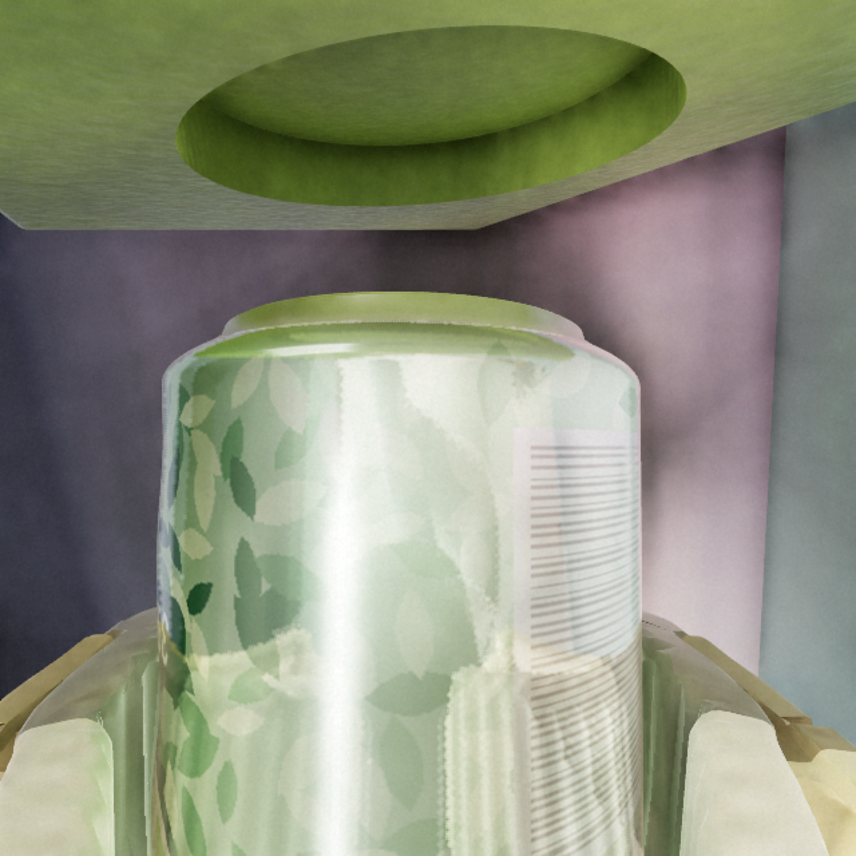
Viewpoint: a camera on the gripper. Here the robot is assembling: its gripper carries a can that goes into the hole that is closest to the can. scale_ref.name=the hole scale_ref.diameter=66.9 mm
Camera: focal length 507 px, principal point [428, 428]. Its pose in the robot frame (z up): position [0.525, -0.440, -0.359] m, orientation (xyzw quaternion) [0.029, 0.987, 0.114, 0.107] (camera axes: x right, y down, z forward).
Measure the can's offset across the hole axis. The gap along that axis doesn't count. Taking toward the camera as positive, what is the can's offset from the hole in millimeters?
3 mm
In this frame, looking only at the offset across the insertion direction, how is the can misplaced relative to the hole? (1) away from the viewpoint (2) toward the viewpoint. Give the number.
2
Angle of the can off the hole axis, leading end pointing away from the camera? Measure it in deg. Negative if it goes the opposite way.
14
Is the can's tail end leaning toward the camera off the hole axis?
yes
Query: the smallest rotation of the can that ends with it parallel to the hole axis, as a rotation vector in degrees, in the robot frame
[-15, 0, 2]
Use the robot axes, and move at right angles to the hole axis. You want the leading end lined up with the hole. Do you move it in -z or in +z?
-z
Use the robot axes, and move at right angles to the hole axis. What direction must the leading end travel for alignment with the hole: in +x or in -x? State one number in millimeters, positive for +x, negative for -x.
-5
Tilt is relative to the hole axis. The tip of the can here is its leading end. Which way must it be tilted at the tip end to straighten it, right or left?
left
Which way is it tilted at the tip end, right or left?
right
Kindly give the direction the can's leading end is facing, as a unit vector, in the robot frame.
[-0.03, -0.96, -0.26]
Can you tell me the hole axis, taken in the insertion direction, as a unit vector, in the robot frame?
[0.00, -1.00, 0.00]
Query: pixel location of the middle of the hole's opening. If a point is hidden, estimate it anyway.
[428, 155]
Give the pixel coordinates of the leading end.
[406, 339]
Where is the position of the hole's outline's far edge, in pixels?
[426, 204]
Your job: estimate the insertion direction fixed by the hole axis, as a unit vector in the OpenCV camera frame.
[-0.08, -0.97, -0.22]
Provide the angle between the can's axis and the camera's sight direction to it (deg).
78
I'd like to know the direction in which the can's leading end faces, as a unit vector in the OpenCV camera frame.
[0.01, -1.00, 0.03]
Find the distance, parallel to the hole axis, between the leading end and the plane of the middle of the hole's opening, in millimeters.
26 mm
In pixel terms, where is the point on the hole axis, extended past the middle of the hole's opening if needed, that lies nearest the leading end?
[442, 336]
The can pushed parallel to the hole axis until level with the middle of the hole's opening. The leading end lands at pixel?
[389, 152]
